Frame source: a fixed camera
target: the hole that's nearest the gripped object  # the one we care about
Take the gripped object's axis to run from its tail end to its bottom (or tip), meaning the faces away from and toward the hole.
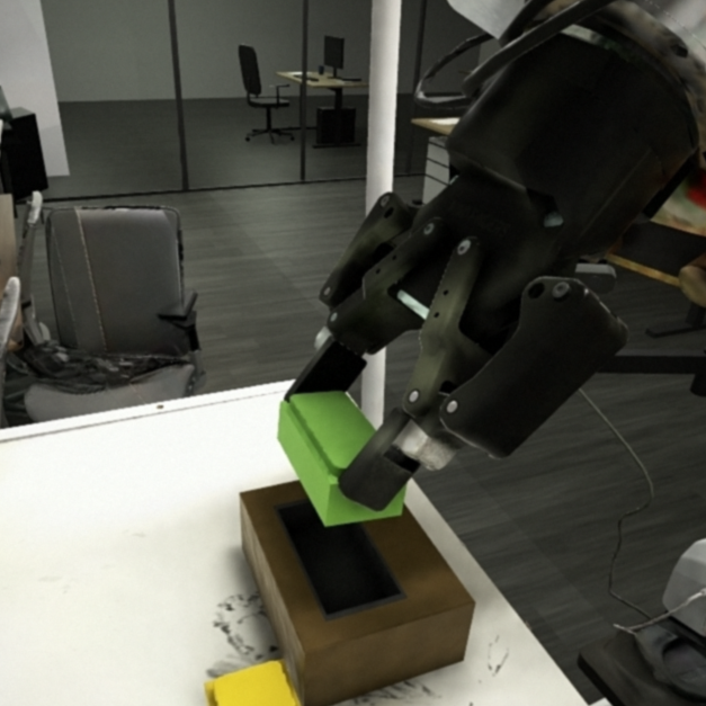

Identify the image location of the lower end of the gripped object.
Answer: [334, 473]

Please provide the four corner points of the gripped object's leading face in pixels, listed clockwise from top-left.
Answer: [276, 438], [341, 431], [401, 515], [325, 526]

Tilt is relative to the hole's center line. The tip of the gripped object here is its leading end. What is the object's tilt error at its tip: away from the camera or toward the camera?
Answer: The tip is off by 4° toward the camera.

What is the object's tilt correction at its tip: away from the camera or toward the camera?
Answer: The tip needs 4° away from the camera.

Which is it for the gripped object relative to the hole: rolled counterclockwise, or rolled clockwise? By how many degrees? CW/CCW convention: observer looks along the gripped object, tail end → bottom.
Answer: clockwise, 1°

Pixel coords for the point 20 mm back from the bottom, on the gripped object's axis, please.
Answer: [339, 433]

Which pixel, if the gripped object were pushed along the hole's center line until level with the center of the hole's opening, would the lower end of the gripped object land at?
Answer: [331, 534]

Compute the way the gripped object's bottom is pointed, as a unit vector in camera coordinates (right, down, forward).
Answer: [-0.10, 0.89, 0.45]

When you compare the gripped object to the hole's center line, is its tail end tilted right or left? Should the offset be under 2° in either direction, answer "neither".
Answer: right

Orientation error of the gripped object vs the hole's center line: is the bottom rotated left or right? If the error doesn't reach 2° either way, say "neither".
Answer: left

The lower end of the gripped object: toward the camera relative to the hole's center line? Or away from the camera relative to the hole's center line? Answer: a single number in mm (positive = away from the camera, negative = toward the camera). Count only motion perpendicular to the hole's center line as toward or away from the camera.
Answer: 8.4

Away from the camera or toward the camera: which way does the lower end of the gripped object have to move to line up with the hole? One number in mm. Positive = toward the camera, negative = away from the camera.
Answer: 8.4

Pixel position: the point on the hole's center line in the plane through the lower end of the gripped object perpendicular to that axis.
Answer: [338, 486]
